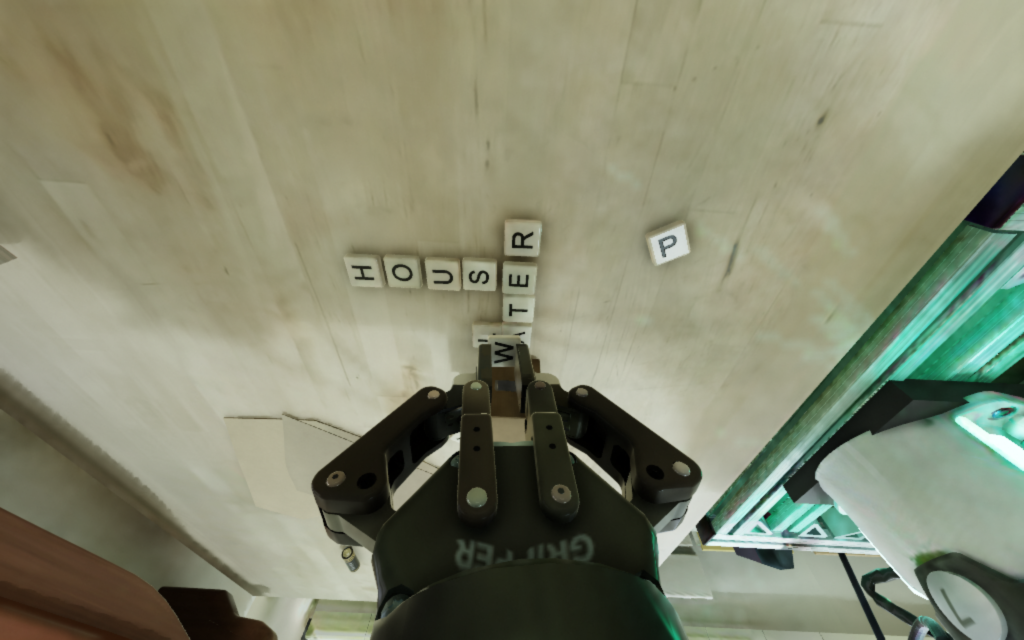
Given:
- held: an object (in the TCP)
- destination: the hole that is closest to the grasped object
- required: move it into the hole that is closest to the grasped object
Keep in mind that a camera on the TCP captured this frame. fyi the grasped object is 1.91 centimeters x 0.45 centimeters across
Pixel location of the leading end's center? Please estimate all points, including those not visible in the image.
(503, 365)
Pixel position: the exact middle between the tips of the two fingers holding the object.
(503, 357)
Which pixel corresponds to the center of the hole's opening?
(515, 386)
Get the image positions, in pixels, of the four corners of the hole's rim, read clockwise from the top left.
(497, 380), (532, 382), (533, 391), (497, 390)
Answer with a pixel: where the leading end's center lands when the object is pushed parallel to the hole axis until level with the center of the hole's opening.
(502, 385)
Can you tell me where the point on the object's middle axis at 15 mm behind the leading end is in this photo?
(504, 342)
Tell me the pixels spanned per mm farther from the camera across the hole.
1.2
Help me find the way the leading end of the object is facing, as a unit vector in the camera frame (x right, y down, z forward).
[-0.04, 0.94, 0.34]
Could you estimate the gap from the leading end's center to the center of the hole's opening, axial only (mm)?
17.0 mm
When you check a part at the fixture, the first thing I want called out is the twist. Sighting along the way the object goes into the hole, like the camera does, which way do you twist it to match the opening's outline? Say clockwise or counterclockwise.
clockwise
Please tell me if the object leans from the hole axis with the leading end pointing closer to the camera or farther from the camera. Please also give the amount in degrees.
Closer, 16°
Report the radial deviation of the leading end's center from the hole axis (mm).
8.0 mm
